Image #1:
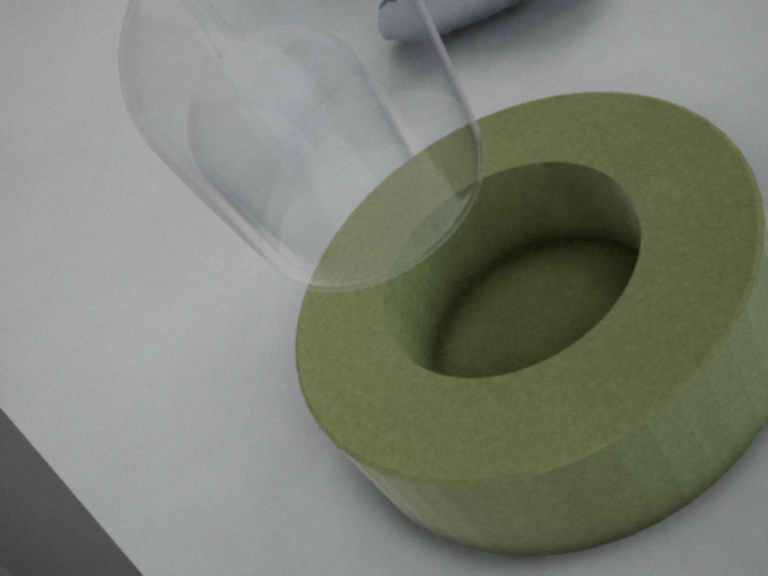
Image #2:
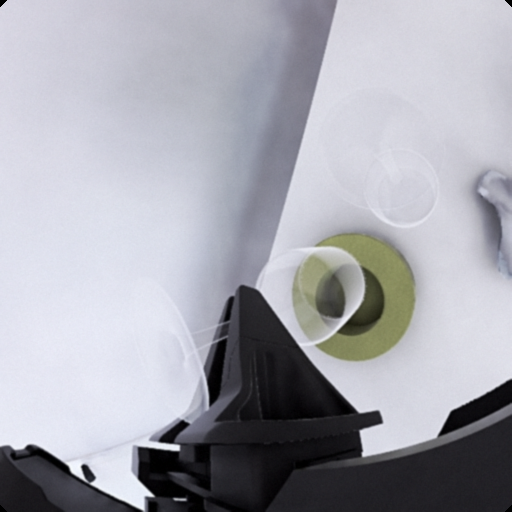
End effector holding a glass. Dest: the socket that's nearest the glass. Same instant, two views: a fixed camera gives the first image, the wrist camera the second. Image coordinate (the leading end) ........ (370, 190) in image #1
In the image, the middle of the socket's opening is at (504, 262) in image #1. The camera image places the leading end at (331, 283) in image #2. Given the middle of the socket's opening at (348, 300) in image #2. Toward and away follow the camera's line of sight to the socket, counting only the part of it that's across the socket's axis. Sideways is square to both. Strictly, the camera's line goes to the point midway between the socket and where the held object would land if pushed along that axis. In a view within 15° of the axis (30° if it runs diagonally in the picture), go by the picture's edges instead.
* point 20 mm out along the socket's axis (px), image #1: (469, 204)
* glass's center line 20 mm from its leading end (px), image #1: (326, 128)
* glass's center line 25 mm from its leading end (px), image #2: (314, 291)
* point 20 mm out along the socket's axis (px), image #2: (340, 306)
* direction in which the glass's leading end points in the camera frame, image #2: [0.68, -0.12, 0.72]
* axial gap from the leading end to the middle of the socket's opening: 30 mm
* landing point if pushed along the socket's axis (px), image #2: (344, 278)
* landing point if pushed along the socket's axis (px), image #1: (429, 275)

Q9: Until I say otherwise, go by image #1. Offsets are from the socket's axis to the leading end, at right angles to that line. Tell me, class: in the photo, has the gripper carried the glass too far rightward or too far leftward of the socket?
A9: It has carried it too far leftward.

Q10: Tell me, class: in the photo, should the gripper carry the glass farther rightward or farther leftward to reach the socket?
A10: It should carry it farther rightward.

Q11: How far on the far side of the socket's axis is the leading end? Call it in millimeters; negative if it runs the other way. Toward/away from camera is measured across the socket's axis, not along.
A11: 10

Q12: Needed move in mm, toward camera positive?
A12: 10 mm

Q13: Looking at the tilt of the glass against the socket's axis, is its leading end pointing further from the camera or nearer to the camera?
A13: further

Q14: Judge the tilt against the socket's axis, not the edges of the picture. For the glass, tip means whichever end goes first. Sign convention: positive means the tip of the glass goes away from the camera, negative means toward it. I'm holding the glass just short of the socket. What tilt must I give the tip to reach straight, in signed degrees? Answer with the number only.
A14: -6
